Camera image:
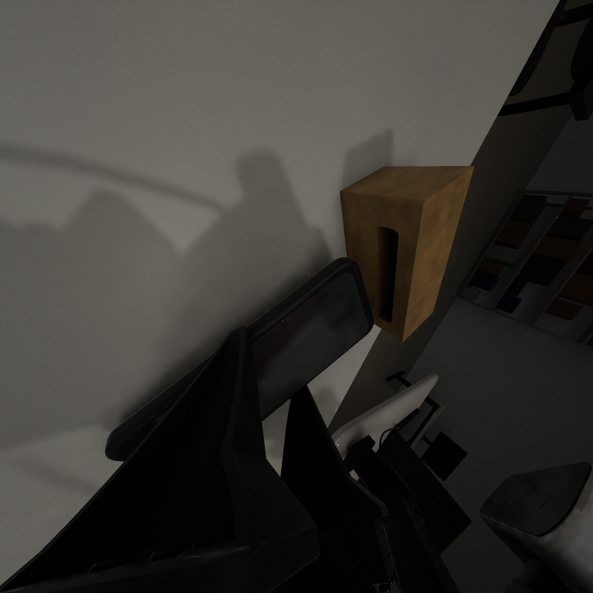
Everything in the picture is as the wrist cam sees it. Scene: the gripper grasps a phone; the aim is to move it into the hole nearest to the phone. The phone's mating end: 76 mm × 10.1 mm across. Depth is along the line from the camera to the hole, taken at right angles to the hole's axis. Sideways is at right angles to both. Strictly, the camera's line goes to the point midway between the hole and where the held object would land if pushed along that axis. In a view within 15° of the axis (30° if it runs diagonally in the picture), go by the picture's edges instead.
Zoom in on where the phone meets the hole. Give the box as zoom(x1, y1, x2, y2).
zoom(150, 170, 450, 470)
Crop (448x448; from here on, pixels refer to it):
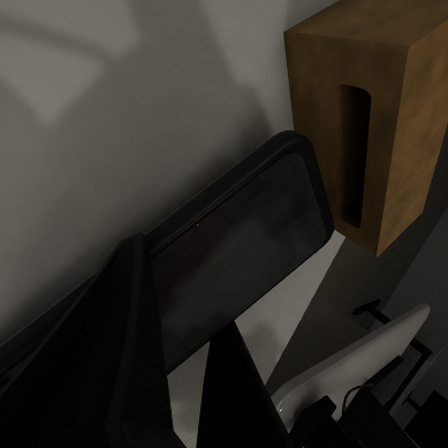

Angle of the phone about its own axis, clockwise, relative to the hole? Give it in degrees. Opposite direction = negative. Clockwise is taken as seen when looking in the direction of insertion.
-1

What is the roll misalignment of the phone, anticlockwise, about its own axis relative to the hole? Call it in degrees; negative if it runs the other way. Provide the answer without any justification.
1

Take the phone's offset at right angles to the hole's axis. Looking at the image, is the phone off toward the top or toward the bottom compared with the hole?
It's off toward the top of the image.

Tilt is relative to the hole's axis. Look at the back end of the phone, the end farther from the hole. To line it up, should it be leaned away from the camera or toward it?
Toward it

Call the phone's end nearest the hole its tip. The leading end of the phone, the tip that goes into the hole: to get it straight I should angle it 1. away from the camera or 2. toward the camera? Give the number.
1

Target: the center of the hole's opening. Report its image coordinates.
(349, 167)

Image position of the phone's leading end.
(320, 185)

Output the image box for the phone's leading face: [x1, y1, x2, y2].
[297, 128, 337, 229]

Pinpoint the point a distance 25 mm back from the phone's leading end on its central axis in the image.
(277, 219)

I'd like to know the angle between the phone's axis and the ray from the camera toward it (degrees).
70 degrees

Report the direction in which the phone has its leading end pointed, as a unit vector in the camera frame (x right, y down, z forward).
[0.79, -0.61, 0.09]

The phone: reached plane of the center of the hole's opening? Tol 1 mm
No

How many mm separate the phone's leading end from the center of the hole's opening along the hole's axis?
17.7 mm

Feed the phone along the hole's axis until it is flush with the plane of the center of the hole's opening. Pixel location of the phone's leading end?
(346, 164)
